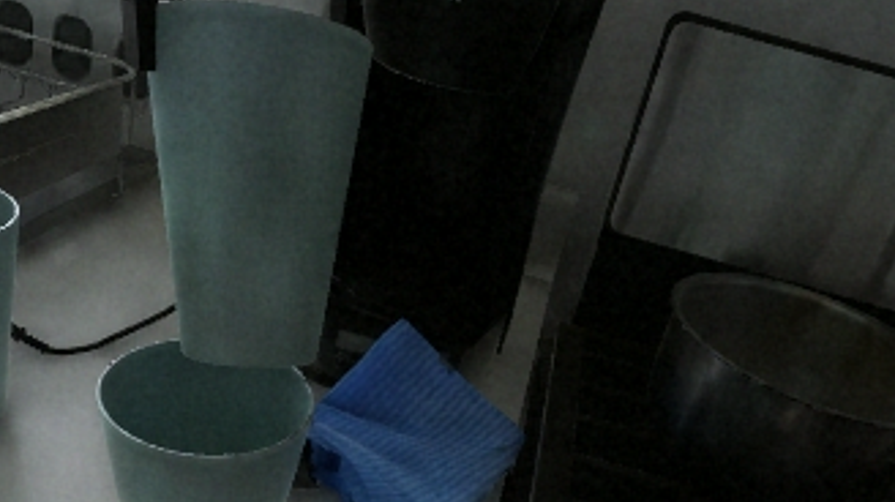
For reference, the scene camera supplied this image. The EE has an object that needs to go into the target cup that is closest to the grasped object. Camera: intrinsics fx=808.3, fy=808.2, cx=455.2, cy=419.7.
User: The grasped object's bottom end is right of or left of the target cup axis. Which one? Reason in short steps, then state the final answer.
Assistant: Leading end at [250, 358], target cup at [210, 392]
Gap along the axis ≈ 13.4 mm
Pushed straight in, it lands at [247, 384]
Its miss has a component of 36.9 px right
Scale that way ≈ 2.41 px/mm
Offset = 36.9 / 2.41 = 15.3 mm
Answer: Right
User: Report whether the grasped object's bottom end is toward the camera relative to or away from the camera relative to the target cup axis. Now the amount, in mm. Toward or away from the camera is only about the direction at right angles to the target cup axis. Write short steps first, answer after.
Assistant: Leading end at [250, 358], target cup at [210, 392]
Gap along the axis ≈ 13.4 mm
Pushed straight in, it lands at [247, 384]
Its miss has a component of 10.6 px away from the camera
Scale that way ≈ 1.3 px/mm
Offset = 10.6 / 1.3 = 8.2 mm
Answer: Away, 8.2 mm
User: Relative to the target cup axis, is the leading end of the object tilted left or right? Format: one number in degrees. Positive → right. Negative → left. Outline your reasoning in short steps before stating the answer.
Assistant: Leading end at [250, 358]
50 mm back along its center line: [254, 239]
If it were straight, that would be at [259, 251]
The difference has a component of 5.6 px left
At about 2.55 px/mm, that's 5.6 / 2.55 = 2.2 mm
Its top leans asin(2.2 / 50) = 3° that way, so its leading end points right
Answer: 3
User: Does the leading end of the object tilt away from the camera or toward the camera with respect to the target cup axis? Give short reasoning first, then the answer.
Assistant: If it were straight, the object would be seen about 58° from end-on
It's seen about 82° from end-on
Its top leans 82 - 58 = 24° away from the camera, so its leading end points toward the camera
Answer: Toward
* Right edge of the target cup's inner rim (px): [311, 399]
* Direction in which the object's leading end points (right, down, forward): [-0.08, 0.98, 0.20]
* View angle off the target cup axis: 56°
